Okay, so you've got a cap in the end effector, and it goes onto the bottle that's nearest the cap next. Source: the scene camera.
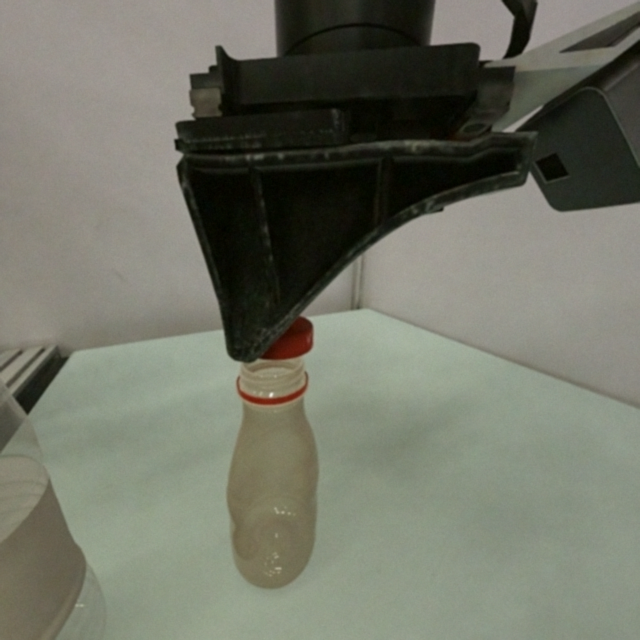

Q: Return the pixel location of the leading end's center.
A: (277, 343)
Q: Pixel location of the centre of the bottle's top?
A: (272, 360)
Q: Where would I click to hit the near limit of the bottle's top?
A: (272, 376)
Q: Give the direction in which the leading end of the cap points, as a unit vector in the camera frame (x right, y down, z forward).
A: [-0.05, 0.95, 0.32]
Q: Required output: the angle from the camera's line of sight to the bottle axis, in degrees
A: 63
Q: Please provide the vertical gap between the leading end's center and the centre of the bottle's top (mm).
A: 9.6
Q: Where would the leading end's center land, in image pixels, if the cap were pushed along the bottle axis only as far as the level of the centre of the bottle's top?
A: (277, 359)
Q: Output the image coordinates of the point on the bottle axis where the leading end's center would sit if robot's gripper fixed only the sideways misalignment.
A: (272, 344)
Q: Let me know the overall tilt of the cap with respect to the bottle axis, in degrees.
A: 1
